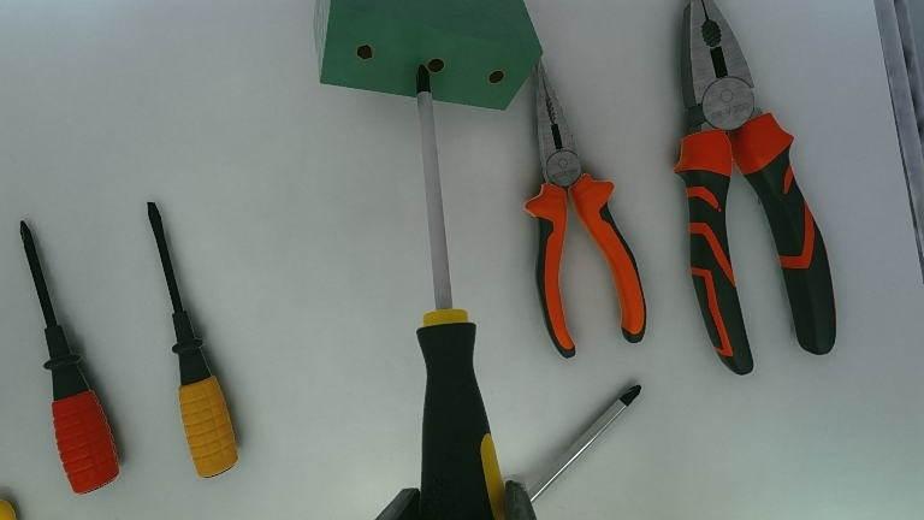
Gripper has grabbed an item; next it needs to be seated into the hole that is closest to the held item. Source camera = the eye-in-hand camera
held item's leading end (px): (421, 65)
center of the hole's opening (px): (435, 65)
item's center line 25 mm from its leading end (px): (426, 119)
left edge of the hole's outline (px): (427, 67)
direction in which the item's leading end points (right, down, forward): [-0.10, -0.97, 0.23]
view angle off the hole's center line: 44 degrees
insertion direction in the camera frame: [-0.21, -0.91, 0.35]
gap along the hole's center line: 0.6 mm
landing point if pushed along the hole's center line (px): (421, 64)

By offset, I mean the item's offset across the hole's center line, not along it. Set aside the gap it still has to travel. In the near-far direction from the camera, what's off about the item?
It's too near the camera.

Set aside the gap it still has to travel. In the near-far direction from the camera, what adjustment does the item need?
Move it farther from the camera.

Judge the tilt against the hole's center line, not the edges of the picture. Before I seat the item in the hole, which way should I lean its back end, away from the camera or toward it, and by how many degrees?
Toward the camera, by 7 degrees.

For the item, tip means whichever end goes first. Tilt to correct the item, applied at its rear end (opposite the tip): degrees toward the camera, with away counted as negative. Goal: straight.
7°

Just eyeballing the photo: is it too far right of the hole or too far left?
It's too far left.

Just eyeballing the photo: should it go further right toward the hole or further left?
It should go further right.

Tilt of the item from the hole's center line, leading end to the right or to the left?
right

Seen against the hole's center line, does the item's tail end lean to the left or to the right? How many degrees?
7 degrees left
